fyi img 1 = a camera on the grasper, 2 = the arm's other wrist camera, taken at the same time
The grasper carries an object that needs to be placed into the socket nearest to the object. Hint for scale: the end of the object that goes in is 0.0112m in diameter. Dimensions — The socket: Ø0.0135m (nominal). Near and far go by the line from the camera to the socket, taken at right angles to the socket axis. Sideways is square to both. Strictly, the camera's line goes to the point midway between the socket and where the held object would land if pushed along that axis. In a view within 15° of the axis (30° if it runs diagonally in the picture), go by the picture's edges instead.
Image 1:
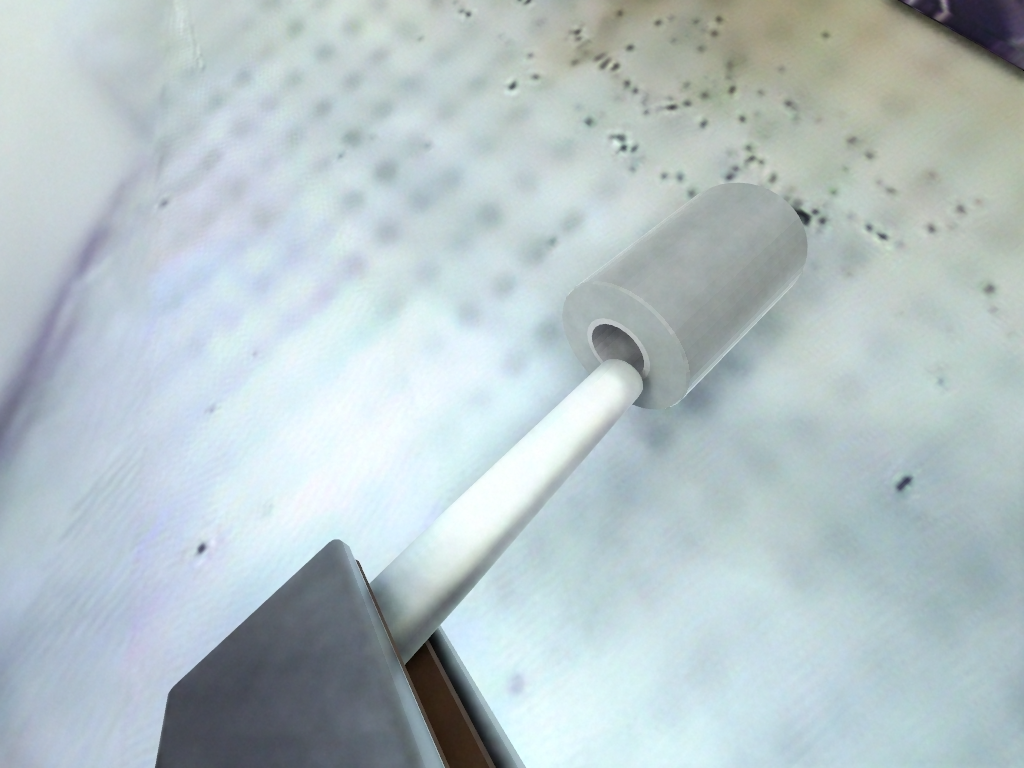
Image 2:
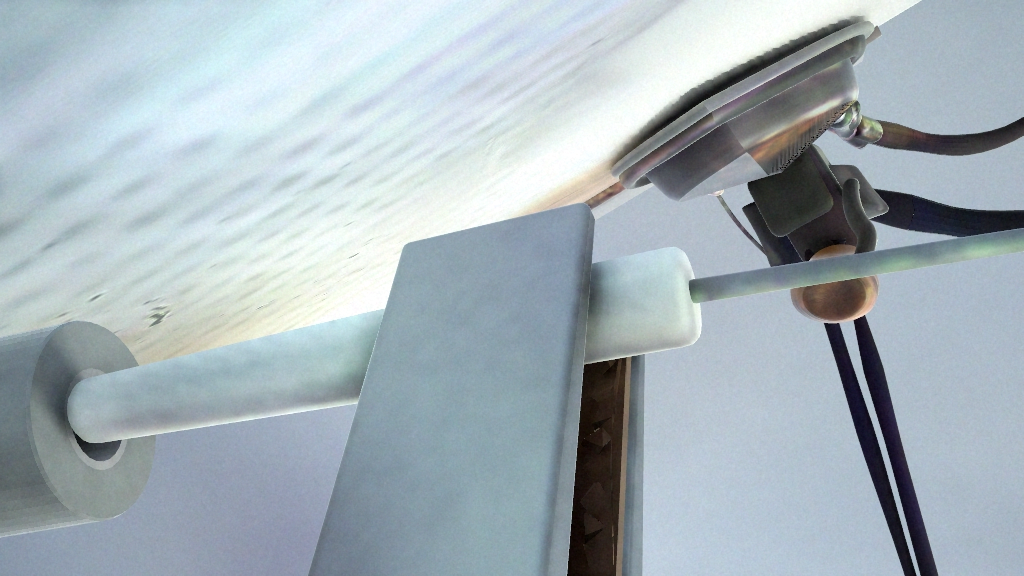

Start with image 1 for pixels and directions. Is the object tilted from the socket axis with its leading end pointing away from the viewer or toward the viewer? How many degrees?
0 degrees
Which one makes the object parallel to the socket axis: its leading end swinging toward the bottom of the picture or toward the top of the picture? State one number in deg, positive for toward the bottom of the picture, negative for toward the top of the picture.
3
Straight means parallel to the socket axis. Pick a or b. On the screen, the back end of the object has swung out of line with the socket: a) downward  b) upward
a
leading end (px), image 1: x=625, y=374
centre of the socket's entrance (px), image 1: x=616, y=351
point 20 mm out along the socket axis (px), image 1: x=549, y=410
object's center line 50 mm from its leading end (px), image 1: x=445, y=563
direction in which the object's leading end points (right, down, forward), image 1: [0.70, -0.64, 0.32]
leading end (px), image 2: x=84, y=412
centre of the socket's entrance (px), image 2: x=97, y=418
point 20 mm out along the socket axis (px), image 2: x=208, y=397
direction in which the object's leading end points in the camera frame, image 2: [-0.93, 0.19, 0.33]
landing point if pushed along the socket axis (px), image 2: x=77, y=413
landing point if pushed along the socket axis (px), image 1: x=629, y=370
